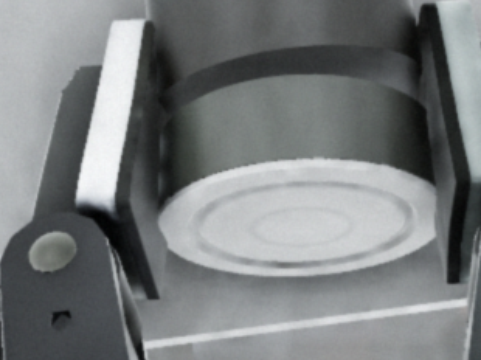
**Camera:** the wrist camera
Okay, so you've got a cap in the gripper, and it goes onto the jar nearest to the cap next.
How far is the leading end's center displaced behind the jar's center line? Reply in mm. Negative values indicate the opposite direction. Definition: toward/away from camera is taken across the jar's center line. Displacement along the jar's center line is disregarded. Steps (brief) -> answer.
Leading end at (297, 147), jar at (290, 100)
Gap along the axis ≈ 7.2 mm
Pushed straight on, it lands at (291, 102)
Its miss has a component of 1.5 px away from the viewer
Scale that way ≈ 2.19 px/mm
Offset = 1.5 / 2.19 = 0.7 mm
So: 0.7
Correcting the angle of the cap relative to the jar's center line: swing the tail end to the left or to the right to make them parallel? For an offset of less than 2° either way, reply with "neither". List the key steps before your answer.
Leading end at (297, 147)
10 mm back along its center line: (301, 210)
If it were straight, that would be at (306, 213)
The difference has a component of 5.1 px to the left
At about 6.99 px/mm, that's 5.1 / 6.99 = 0.7 mm
Its tail end leans asin(0.7 / 10) = 4° that way, so its leading end points to the right
So: right
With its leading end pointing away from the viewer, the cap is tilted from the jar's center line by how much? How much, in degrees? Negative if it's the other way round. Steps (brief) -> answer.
Leading end at (297, 147)
10 mm back along its center line: (301, 210)
If it were straight, that would be at (306, 213)
The difference has a component of 2.7 px toward the viewer
At about 1.42 px/mm, that's 2.7 / 1.42 = 1.9 mm
Its tail end leans asin(1.9 / 10) = 11° that way, so its leading end points away from the viewer
So: 11
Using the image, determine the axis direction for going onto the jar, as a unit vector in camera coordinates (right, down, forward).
[-0.13, -0.95, 0.29]
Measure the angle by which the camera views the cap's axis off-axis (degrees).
63°
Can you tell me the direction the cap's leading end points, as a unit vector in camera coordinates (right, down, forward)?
[-0.04, -0.88, 0.46]
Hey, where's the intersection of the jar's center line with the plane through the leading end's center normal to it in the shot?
(297, 146)
